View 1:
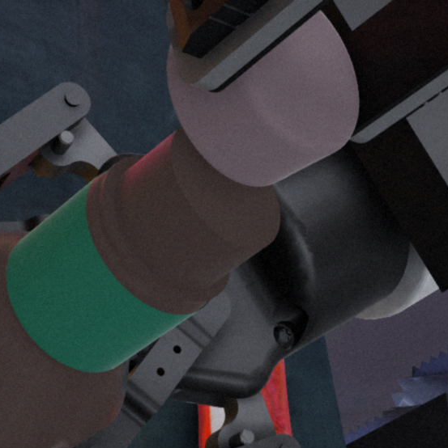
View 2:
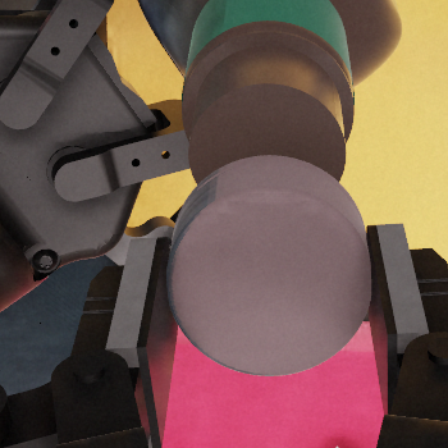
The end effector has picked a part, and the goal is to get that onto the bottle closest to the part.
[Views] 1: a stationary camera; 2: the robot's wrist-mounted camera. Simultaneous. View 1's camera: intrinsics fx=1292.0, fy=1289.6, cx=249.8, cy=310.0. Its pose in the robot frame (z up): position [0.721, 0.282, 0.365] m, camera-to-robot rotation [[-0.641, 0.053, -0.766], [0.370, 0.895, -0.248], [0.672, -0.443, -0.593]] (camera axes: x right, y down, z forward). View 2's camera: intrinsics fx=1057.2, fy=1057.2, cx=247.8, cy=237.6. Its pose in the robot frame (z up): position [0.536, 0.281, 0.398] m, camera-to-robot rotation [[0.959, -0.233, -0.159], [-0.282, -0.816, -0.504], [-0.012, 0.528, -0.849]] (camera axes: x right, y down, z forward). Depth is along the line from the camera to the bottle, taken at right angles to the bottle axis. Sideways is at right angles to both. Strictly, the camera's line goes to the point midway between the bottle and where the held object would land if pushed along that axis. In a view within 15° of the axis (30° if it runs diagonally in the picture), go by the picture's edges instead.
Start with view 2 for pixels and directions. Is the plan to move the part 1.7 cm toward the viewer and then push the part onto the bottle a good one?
Not yet. Tilt the part's rear end 10° away from the viewer, pivoting on its leading end. Then make that move, and guide it straight on.

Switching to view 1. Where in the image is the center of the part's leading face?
(233, 102)

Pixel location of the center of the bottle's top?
(228, 183)

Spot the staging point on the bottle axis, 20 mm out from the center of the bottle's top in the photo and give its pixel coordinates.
(292, 135)

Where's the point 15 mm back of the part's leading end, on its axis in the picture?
(283, 74)

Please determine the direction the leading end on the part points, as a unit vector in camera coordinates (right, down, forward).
[-0.70, 0.28, 0.66]

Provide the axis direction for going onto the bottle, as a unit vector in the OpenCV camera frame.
[-0.67, 0.44, 0.59]

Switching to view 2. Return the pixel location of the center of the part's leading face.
(269, 247)

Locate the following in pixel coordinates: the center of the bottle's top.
(266, 156)

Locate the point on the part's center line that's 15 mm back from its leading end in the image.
(269, 277)

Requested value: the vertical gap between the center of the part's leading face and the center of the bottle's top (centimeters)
0.7

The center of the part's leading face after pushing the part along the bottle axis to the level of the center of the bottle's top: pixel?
(269, 229)

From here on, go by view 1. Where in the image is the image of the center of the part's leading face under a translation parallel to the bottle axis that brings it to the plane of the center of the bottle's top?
(212, 119)
